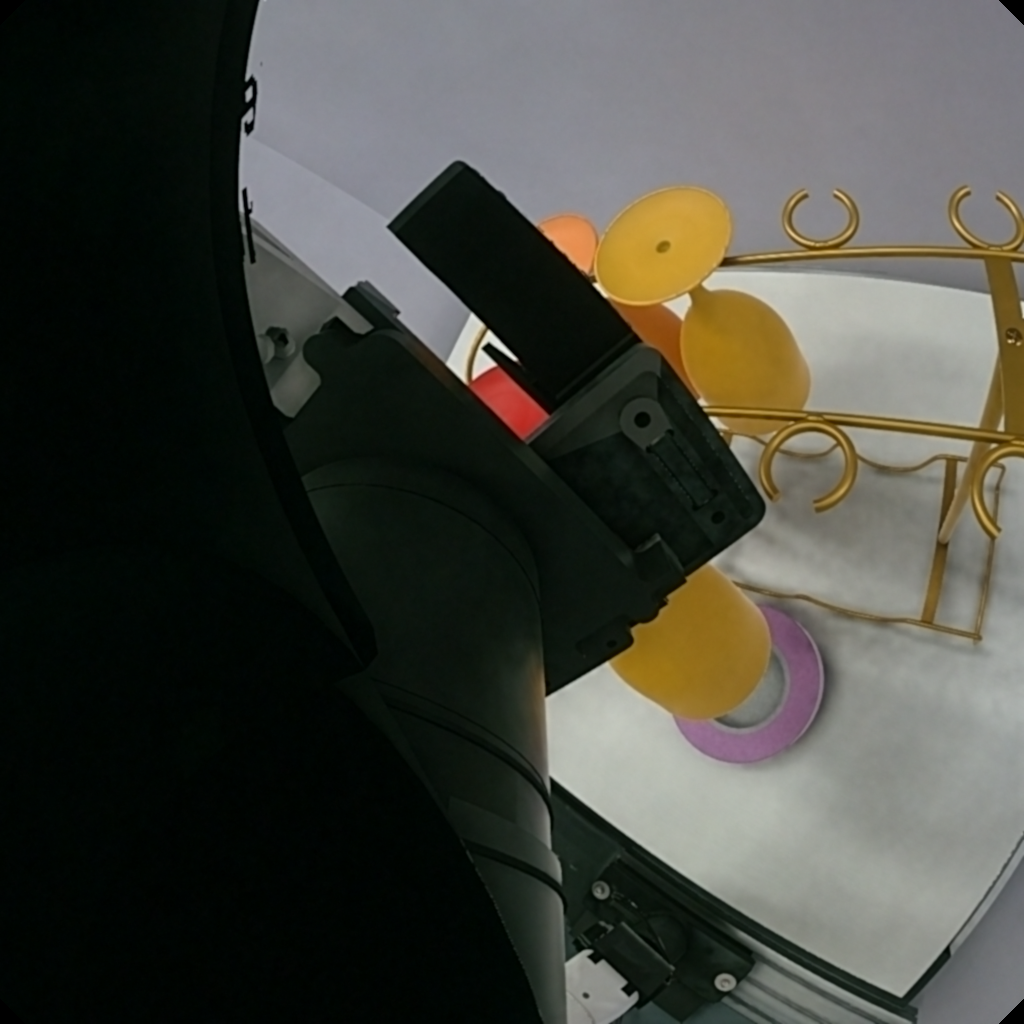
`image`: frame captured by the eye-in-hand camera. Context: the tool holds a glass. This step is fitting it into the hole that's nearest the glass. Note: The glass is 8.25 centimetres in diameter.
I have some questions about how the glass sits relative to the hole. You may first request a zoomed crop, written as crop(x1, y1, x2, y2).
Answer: crop(550, 500, 900, 850)
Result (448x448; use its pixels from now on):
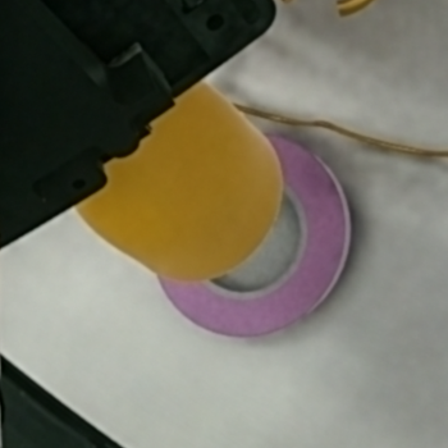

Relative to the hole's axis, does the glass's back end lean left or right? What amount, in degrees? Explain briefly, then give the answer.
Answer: Leading end at (199, 197)
50 mm back along its center line: (152, 158)
If it were straight, that would be at (159, 189)
The difference has a component of 7.1 px left
At about 2.27 px/mm, that's 7.1 / 2.27 = 3.1 mm
Its back end leans asin(3.1 / 50) = 4° that way, so its leading end points right
=> 4° left

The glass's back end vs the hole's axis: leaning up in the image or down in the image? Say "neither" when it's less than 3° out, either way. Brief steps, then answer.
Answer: Leading end at (199, 197)
50 mm back along its center line: (152, 158)
If it were straight, that would be at (159, 189)
The difference has a component of 33.6 px up in the image
At about 2.42 px/mm, that's 33.6 / 2.42 = 13.9 mm
Its back end leans asin(13.9 / 50) = 16° that way, so its leading end points down in the image
=> up

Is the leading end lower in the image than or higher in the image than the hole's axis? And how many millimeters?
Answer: 15.2 mm higher

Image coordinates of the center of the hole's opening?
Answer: (244, 235)

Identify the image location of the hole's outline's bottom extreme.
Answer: (247, 292)

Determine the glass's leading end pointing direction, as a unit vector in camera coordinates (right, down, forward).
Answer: [0.68, 0.53, 0.51]

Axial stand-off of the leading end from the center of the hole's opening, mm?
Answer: Hard to tell when looking along the axis: about 145 to 192 mm. A look from the side would help.

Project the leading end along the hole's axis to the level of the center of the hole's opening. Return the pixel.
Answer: (274, 209)
